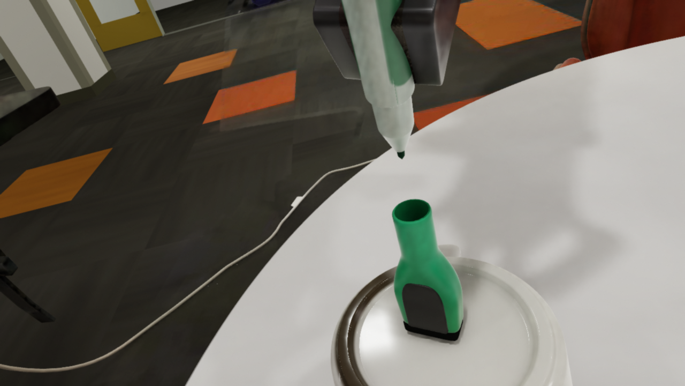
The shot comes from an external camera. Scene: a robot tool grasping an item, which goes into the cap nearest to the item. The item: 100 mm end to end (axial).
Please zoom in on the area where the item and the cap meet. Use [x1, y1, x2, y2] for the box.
[320, 20, 530, 230]
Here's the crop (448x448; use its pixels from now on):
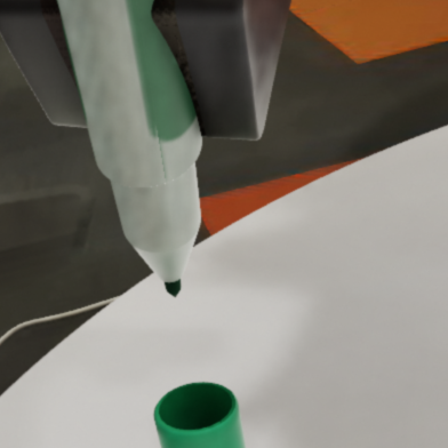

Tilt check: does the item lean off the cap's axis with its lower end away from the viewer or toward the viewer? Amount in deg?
Away, 24 degrees

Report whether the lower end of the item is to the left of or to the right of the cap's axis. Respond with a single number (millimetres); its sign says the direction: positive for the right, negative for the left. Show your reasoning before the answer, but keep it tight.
Lower end at (175, 297), cap at (195, 406)
Gap along the axis ≈ 16.0 mm
Pushed straight in, it lands at (196, 404)
Its miss has a component of 1.9 px to the right
Scale that way ≈ 7.96 px/mm
Offset = 1.9 / 7.96 = 0.2 mm
=> 0.2

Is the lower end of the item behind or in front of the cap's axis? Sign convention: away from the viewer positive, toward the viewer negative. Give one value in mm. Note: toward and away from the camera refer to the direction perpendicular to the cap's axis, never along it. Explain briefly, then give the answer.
Lower end at (175, 297), cap at (195, 406)
Gap along the axis ≈ 16.0 mm
Pushed straight in, it lands at (196, 404)
Its miss has a component of 2.0 px away from the viewer
Scale that way ≈ 4.77 px/mm
Offset = 2.0 / 4.77 = 0.4 mm
=> 0.4

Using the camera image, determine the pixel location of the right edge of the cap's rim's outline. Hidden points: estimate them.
(232, 399)

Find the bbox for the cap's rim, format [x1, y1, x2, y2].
[158, 384, 232, 430]

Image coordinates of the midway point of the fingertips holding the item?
(130, 79)

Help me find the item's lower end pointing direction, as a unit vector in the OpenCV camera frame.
[0.22, 0.51, 0.83]

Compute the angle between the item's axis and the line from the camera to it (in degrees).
36 degrees
